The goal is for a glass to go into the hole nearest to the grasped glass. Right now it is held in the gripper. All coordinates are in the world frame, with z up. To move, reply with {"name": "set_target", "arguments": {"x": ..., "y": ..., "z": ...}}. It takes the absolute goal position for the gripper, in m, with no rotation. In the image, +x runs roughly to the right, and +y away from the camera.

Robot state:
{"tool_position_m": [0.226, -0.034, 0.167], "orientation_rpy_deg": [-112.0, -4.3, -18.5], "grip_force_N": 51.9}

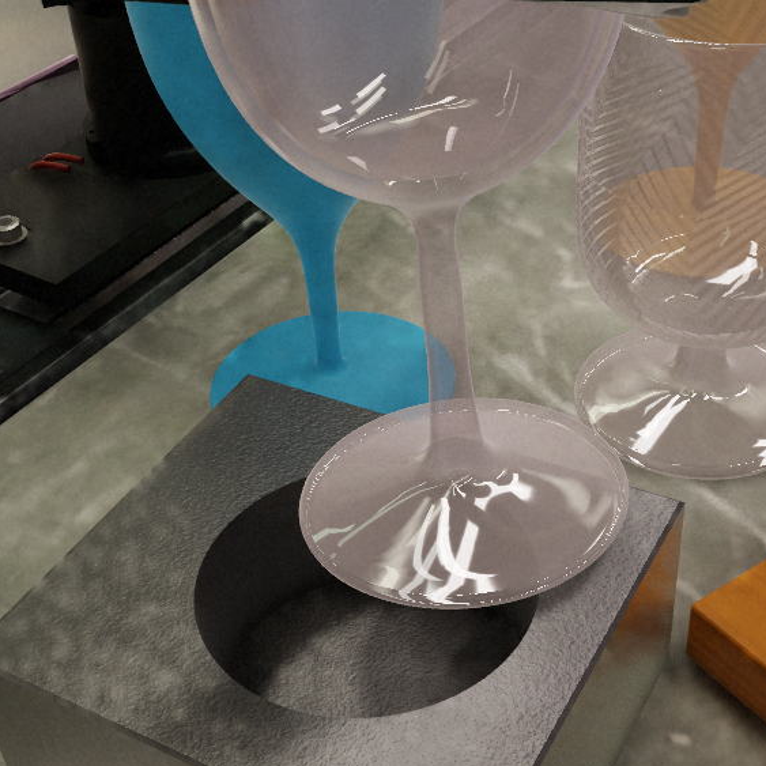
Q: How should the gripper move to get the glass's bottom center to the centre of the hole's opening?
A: {"name": "set_target", "arguments": {"x": 0.208, "y": -0.054, "z": 0.162}}
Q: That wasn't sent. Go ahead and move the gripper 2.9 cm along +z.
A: {"name": "set_target", "arguments": {"x": 0.226, "y": -0.034, "z": 0.196}}
